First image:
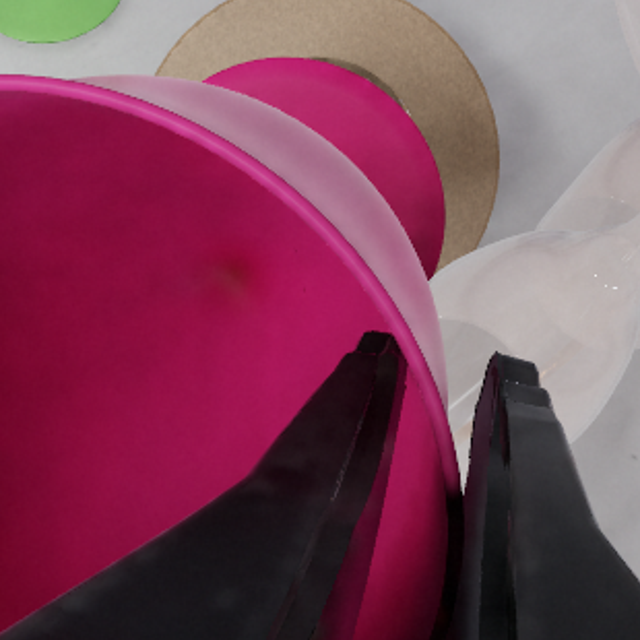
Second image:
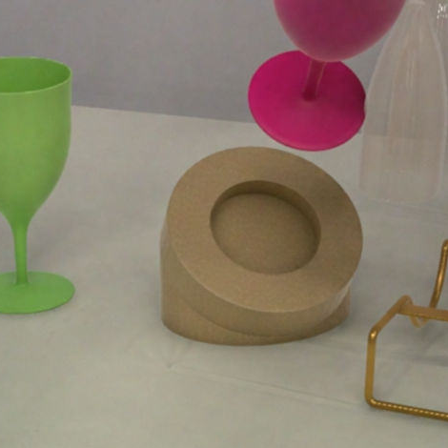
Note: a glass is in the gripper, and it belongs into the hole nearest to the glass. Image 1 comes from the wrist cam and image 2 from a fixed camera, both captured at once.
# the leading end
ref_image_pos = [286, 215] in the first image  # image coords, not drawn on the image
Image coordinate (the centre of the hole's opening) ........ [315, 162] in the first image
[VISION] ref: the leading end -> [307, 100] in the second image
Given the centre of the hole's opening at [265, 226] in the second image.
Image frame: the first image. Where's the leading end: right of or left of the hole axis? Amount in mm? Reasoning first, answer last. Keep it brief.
Leading end at [286, 215], hole at [315, 162]
Gap along the axis ≈ 142.4 mm
Pushed straight in, it lands at [310, 160]
Its miss has a component of 5.2 px left
Scale that way ≈ 2.69 px/mm
Offset = 5.2 / 2.69 = 1.9 mm
=> left, 1.9 mm
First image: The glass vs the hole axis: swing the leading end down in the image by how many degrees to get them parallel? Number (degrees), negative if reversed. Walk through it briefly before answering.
Leading end at [286, 215]
50 mm back along its center line: [246, 259]
If it were straight, that would be at [270, 252]
The difference has a component of 7.1 px down in the image
At about 5.04 px/mm, that's 7.1 / 5.04 = 1.4 mm
Its tail end leans asin(1.4 / 50) = 2° that way, so its leading end points up in the image
=> 2
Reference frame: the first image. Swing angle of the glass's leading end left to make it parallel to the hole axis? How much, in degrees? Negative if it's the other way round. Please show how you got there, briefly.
Leading end at [286, 215]
50 mm back along its center line: [246, 259]
If it were straight, that would be at [270, 252]
The difference has a component of 24.6 px left
At about 5.11 px/mm, that's 24.6 / 5.11 = 4.8 mm
Its tail end leans asin(4.8 / 50) = 6° that way, so its leading end points right
=> 6
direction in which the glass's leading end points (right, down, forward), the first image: [0.14, -0.18, 0.97]
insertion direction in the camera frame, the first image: [0.04, -0.15, 0.99]
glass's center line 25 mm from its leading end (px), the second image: [313, 78]
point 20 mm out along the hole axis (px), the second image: [271, 210]
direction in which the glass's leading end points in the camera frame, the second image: [-0.10, 0.48, 0.87]
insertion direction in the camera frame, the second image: [-0.17, 0.54, 0.83]
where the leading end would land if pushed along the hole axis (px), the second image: [262, 226]
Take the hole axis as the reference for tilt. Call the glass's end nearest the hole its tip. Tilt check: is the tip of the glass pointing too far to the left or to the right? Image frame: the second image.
right
